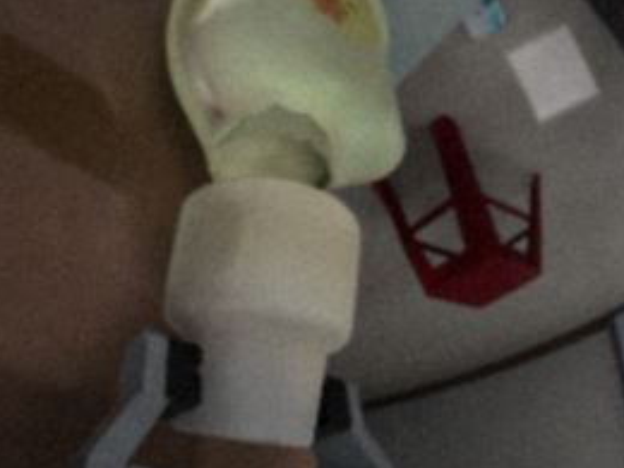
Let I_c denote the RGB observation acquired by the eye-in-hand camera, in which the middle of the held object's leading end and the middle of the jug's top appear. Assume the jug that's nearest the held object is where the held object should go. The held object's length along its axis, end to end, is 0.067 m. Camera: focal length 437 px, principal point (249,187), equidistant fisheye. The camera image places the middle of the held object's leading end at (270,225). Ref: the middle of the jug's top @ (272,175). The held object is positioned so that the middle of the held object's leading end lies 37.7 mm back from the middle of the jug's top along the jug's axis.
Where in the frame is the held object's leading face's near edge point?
(273,174)

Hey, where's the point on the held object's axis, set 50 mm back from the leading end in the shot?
(248,380)

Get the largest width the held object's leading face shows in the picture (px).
177 px

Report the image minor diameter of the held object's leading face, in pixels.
86 px

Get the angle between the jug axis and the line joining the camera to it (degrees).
49°

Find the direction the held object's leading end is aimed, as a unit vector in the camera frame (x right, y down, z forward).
[0.14, -0.83, 0.55]

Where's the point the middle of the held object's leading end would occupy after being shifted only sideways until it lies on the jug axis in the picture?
(265,255)

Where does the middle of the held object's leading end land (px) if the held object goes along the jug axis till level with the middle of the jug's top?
(276,143)

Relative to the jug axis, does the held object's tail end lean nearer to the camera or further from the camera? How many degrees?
further, 6°

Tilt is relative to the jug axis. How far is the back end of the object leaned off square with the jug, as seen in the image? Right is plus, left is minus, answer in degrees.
-3°

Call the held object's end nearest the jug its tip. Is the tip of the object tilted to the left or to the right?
The tip is tilted to the right.

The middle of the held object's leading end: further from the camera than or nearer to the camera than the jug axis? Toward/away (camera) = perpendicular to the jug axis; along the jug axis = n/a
nearer

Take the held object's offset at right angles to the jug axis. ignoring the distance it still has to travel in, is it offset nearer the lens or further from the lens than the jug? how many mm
nearer the lens, 18.8 mm
